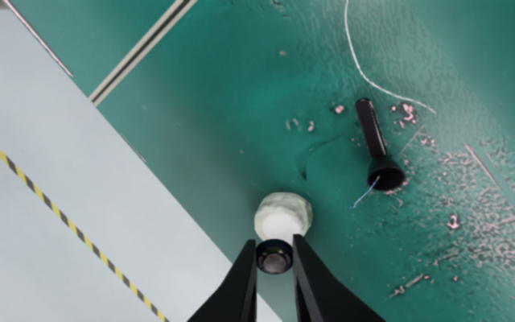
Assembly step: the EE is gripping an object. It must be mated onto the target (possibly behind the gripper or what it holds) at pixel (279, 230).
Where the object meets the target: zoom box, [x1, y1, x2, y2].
[220, 180, 340, 300]
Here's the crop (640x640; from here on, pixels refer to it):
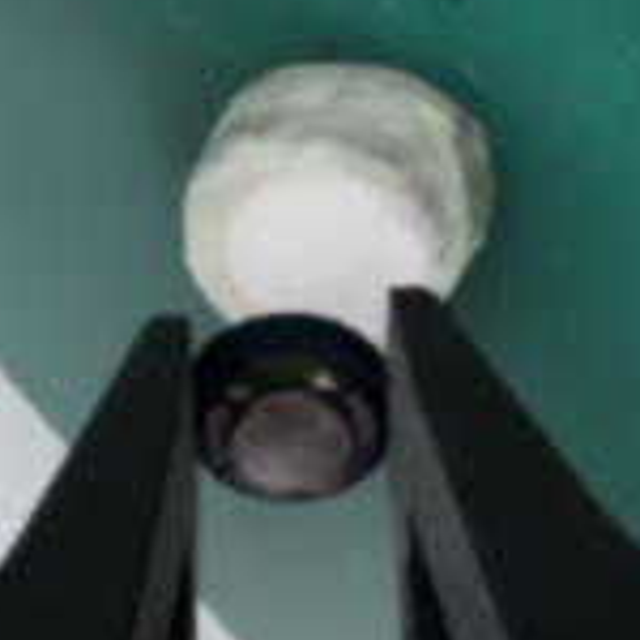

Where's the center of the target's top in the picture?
[314, 269]

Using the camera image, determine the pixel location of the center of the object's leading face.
[289, 395]

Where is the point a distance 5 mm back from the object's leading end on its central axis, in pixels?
[291, 446]

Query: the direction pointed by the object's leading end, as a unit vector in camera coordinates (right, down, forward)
[0.02, -0.44, 0.90]

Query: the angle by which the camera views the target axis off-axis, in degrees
40.6°

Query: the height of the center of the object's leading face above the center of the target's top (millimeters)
17 mm

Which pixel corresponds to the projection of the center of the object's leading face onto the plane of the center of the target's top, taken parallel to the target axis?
[329, 254]

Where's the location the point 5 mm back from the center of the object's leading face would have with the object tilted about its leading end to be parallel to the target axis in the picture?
[275, 445]

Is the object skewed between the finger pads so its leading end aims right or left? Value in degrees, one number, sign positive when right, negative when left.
0.0

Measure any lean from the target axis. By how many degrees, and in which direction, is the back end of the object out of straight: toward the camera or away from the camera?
3.1°, toward the camera

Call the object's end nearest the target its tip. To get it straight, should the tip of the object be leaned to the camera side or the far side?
Lean it 3.1° to the camera side.

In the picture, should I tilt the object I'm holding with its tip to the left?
No

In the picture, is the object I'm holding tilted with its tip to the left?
Yes

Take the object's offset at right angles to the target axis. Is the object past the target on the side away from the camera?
No

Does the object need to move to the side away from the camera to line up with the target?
Yes
